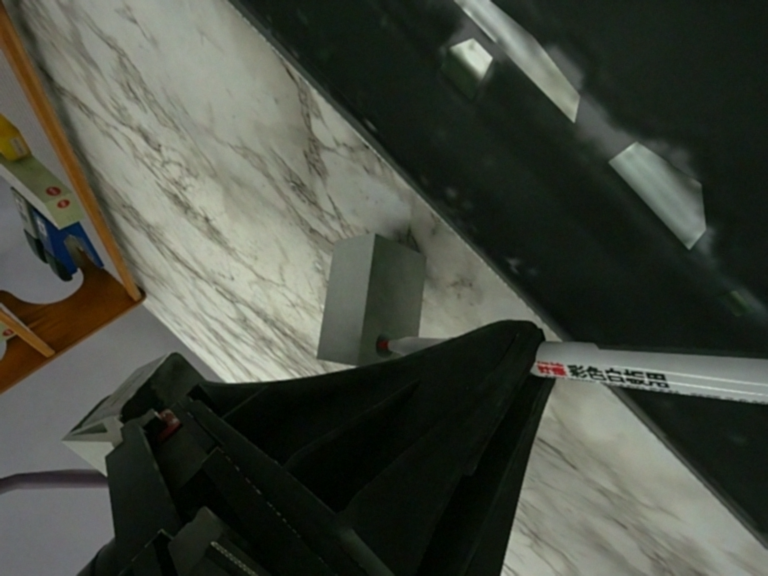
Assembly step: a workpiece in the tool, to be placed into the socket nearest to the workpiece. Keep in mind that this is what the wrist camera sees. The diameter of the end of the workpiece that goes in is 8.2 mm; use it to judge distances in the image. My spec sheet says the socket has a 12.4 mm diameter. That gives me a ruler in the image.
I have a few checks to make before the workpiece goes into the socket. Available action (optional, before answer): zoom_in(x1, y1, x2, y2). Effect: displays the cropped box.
zoom_in(310, 290, 430, 410)
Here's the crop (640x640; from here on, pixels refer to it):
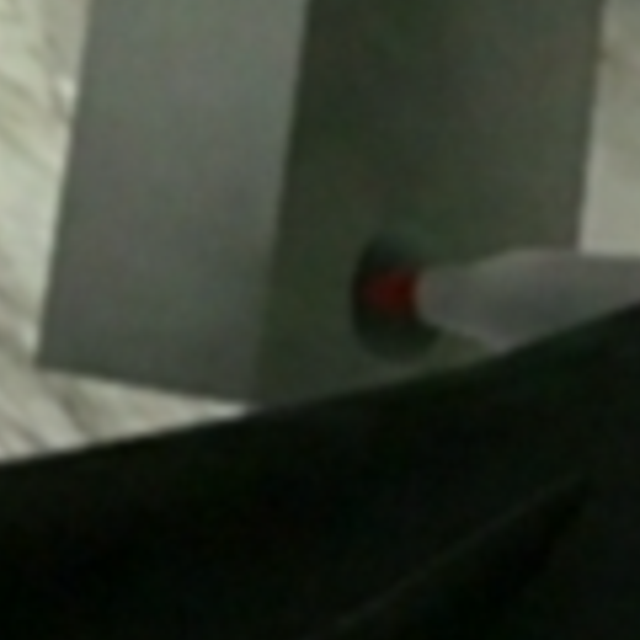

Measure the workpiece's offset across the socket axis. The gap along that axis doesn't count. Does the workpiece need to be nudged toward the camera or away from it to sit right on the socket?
Away from it

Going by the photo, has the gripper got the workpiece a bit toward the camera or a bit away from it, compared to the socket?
A bit toward the camera, 8.0 mm.
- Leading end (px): [370, 290]
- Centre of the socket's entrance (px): [400, 293]
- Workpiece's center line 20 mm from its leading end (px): [560, 306]
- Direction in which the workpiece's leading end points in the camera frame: [-0.72, 0.05, 0.69]
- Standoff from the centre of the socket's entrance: 4.2 mm
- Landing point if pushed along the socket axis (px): [335, 286]
